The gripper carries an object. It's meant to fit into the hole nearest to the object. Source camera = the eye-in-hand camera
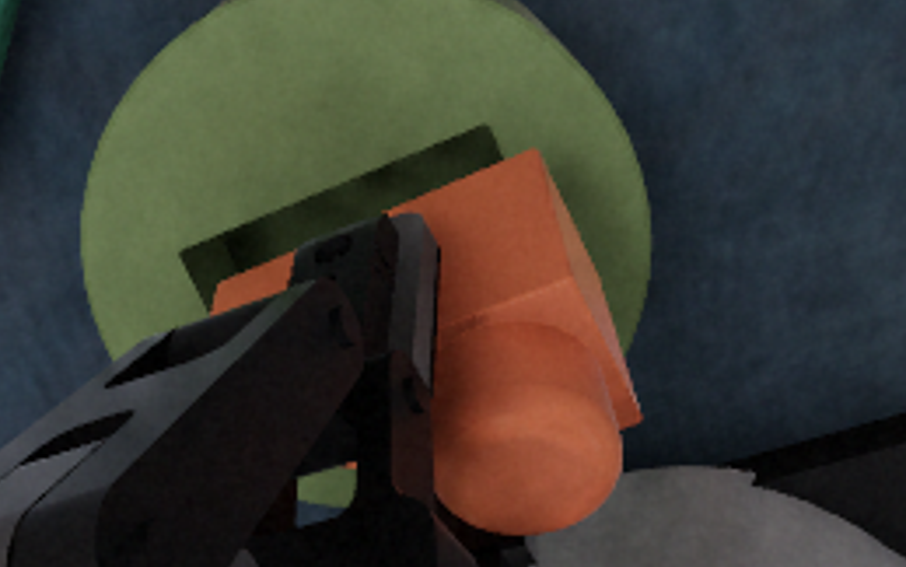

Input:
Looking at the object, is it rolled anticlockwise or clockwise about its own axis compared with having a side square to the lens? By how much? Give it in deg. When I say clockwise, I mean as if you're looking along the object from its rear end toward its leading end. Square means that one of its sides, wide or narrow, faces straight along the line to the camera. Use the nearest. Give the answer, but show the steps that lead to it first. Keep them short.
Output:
Across its leading end, its midline runs from [256, 342] to [569, 214]
Square to the camera, that would run from [234, 288] to [581, 273]
So it's rolled about 24° anticlockwise
So: 24° anticlockwise
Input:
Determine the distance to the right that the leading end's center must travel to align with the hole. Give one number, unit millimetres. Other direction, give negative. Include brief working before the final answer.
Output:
Leading end at [406, 280], hole at [363, 264]
Gap along the axis ≈ 14.2 mm
Pushed straight in, it lands at [406, 254]
Its miss has a component of 42.3 px to the right
Scale that way ≈ 5.1 px/mm
Offset = 42.3 / 5.1 = 8.3 mm
So: -8.3
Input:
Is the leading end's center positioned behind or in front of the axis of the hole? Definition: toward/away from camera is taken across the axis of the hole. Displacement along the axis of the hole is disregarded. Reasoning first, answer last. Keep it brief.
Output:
Leading end at [406, 280], hole at [363, 264]
Gap along the axis ≈ 14.2 mm
Pushed straight in, it lands at [406, 254]
Its miss has a component of 11.4 px toward the viewer
Scale that way ≈ 4.78 px/mm
Offset = 11.4 / 4.78 = 2.4 mm
So: In front
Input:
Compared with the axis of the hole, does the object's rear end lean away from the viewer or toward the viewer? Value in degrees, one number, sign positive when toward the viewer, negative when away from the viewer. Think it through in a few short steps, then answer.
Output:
Leading end at [406, 280]
10 mm back along its center line: [408, 314]
If it were straight, that would be at [407, 301]
The difference has a component of 13.0 px away from the viewer
At about 5.28 px/mm, that's 13.0 / 5.28 = 2.5 mm
Its rear end leans asin(2.5 / 10) = 14° that way, so its leading end points toward the viewer
So: -14
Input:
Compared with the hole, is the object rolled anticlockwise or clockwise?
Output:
Anticlockwise
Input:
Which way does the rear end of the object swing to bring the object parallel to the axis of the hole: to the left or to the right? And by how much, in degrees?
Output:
2° left
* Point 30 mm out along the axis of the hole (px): [357, 326]
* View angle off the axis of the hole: 21°
